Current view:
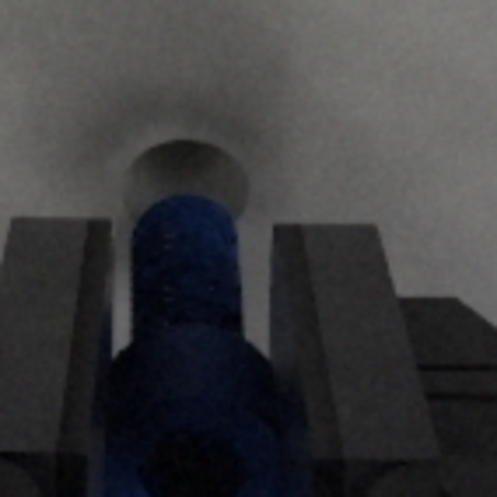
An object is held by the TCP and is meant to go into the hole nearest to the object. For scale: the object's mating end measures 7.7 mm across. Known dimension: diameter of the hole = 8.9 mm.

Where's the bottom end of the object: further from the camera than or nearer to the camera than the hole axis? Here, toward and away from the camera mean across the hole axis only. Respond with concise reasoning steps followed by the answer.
Leading end at (184, 237), hole at (184, 193)
Gap along the axis ≈ 1.1 mm
Pushed straight in, it lands at (184, 228)
Its miss has a component of 34.6 px further from the camera
Scale that way ≈ 10.91 px/mm
Offset = 34.6 / 10.91 = 3.2 mm
So: Further
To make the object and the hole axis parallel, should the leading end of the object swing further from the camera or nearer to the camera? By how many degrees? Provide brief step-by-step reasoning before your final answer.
If it were straight, the object would be seen about 39° from end-on
It's seen about 34° from end-on
Its rear end leans 39 - 34 = 5° nearer to the camera, so its leading end points further from the camera
So: 5° nearer
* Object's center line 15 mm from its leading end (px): (188, 363)
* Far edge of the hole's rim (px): (185, 242)
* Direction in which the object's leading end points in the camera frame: [-0.02, -0.39, 0.92]
